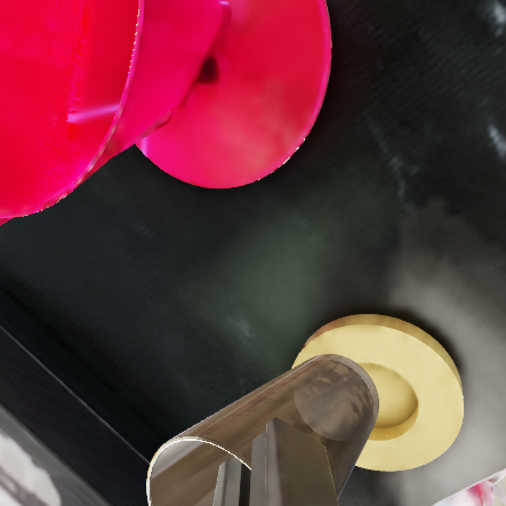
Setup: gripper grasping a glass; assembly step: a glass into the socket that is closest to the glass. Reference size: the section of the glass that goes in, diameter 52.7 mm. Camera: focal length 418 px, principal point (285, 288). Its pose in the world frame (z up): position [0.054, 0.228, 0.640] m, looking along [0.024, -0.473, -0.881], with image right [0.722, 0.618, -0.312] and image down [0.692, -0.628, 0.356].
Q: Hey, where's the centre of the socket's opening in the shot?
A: (370, 402)
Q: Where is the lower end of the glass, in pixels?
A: (336, 395)
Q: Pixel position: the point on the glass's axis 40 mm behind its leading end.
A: (305, 428)
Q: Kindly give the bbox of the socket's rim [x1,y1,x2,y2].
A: [325, 362, 418, 440]
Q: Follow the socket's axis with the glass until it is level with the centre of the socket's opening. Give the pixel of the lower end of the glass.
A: (339, 387)
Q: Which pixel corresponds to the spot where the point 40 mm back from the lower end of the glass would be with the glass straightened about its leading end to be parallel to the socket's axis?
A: (319, 443)
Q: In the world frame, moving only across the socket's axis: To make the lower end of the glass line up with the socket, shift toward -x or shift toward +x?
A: +x
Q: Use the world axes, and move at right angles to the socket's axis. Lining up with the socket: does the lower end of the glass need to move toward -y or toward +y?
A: +y
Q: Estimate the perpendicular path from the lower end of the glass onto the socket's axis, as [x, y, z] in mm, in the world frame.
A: [18.6, 6.8, 0.0]
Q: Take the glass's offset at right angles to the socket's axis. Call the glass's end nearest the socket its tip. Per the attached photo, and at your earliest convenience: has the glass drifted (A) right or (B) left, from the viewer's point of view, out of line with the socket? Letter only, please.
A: B
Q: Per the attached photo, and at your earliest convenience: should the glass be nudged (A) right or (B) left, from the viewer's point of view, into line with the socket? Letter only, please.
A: A
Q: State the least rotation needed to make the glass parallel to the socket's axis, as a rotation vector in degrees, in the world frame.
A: [0, 14, 0]
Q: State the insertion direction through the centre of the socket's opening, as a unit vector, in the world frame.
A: [0.00, 0.00, -1.00]
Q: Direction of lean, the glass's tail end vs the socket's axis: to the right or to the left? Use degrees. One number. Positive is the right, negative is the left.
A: -12
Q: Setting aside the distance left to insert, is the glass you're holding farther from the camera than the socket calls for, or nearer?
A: Nearer
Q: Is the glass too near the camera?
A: Yes
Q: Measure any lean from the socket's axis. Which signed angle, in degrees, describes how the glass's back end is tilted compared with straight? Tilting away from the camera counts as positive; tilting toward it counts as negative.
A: -7°
